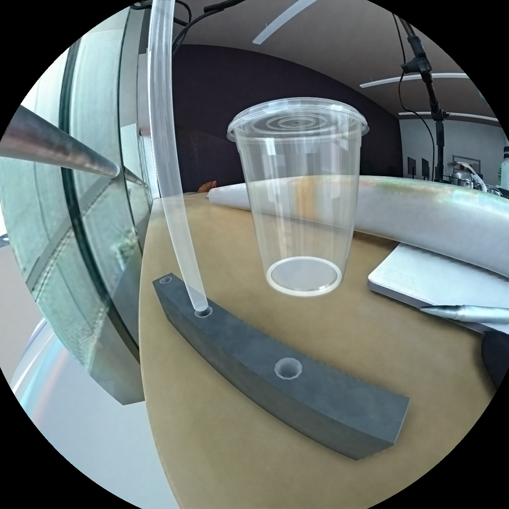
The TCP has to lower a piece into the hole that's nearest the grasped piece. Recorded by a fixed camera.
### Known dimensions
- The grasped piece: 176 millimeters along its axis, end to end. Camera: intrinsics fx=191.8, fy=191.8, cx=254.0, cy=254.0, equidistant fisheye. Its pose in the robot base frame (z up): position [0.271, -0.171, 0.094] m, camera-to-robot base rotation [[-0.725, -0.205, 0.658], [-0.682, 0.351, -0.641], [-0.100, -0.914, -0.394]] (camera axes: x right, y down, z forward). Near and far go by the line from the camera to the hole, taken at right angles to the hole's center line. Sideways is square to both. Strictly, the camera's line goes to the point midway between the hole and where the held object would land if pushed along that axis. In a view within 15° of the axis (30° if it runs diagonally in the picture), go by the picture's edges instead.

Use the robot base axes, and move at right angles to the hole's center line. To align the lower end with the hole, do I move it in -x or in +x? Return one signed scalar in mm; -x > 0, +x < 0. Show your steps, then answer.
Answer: Move right ≈ 0.3 mm, along [-0.39, -0.92, 0.00]
Move away from the camera ≈ 3.5 mm, along [0.92, -0.39, 0.00]
x: 0.3 × -0.39 + 3.5 × 0.92 = 3.1 mm
Final answer: -3.1
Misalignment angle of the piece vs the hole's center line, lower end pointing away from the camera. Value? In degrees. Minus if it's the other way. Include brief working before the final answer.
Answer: If it were straight, the piece would be seen about 55° from end-on
It's seen about 42° from end-on
Its top leans 55 - 42 = 13° toward the camera, so its lower end points away from the camera
Final answer: 13
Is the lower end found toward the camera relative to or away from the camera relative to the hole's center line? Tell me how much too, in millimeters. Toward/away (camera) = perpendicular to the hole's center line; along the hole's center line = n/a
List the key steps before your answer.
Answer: Lower end at (200, 305), hole at (203, 311)
Gap along the axis ≈ 5.8 mm
Pushed straight in, it lands at (204, 316)
Its miss has a component of 5.2 px toward the camera
Scale that way ≈ 1.47 px/mm
Offset = 5.2 / 1.47 = 3.5 mm
Final answer: Toward, 3.5 mm
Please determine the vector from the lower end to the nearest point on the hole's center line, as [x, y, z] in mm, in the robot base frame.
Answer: [3.1, -1.7, 0.0]
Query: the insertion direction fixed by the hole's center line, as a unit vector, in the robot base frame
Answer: [0.00, 0.00, -1.00]
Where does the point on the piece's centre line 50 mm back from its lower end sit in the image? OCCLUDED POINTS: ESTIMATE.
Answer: (168, 172)
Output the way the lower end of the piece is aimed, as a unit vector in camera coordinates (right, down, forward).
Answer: [0.02, 0.82, 0.58]
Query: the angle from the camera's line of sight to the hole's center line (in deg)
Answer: 53 degrees
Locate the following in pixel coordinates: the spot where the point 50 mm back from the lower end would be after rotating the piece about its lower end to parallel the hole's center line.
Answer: (170, 170)
